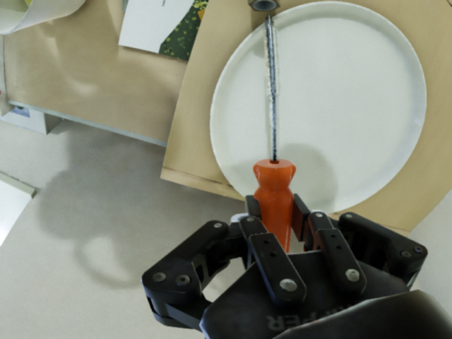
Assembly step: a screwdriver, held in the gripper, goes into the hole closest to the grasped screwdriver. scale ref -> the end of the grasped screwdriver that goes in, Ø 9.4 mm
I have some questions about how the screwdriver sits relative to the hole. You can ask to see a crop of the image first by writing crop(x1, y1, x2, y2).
crop(210, 0, 310, 100)
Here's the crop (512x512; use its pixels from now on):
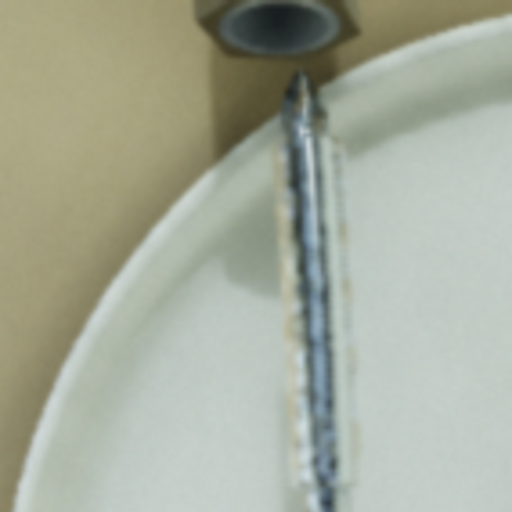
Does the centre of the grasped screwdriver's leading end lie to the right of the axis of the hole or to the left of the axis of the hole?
Right
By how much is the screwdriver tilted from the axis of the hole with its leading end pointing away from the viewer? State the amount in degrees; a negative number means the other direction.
-6
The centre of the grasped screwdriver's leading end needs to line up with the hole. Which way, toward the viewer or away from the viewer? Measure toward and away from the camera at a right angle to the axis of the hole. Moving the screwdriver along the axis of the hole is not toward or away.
Toward
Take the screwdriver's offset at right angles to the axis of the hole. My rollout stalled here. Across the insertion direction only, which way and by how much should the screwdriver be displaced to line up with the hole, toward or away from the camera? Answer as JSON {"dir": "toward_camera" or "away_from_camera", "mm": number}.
{"dir": "toward_camera", "mm": 2.9}
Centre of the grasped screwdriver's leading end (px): [300, 70]
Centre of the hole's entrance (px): [279, 27]
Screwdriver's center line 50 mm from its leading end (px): [324, 427]
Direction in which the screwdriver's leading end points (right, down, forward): [-0.05, -0.95, -0.30]
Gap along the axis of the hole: 5.6 mm
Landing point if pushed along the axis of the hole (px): [297, 36]
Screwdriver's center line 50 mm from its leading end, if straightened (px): [322, 422]
